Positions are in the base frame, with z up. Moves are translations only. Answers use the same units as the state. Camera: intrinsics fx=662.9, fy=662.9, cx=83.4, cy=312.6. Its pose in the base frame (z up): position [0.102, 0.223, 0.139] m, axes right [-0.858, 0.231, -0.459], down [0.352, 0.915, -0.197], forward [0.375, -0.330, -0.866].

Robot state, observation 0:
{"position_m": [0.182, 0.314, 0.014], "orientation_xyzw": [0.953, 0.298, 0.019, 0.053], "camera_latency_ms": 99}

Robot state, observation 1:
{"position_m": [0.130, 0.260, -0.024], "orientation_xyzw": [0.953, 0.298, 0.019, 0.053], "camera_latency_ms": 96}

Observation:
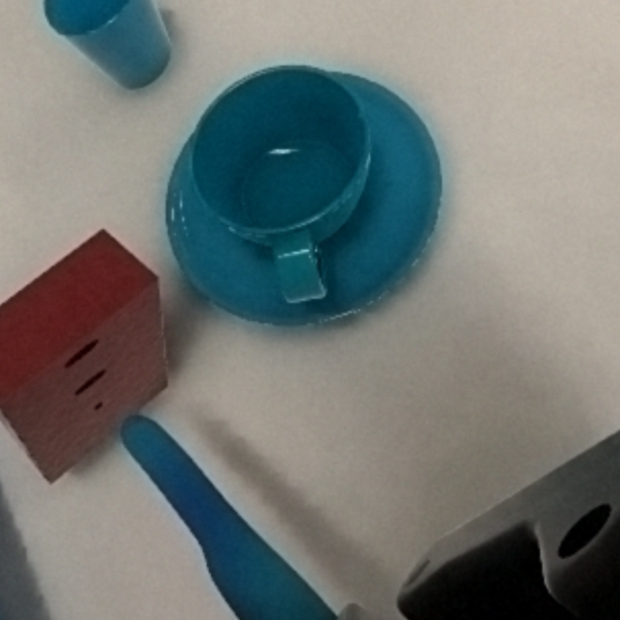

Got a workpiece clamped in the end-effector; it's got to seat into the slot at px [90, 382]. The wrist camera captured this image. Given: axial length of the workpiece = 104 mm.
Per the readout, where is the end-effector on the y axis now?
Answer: 0.260 m

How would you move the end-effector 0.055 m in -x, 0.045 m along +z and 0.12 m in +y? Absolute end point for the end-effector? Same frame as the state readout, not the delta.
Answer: [0.075, 0.380, 0.021]

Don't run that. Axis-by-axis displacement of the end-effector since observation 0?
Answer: [-0.052, -0.054, -0.038]
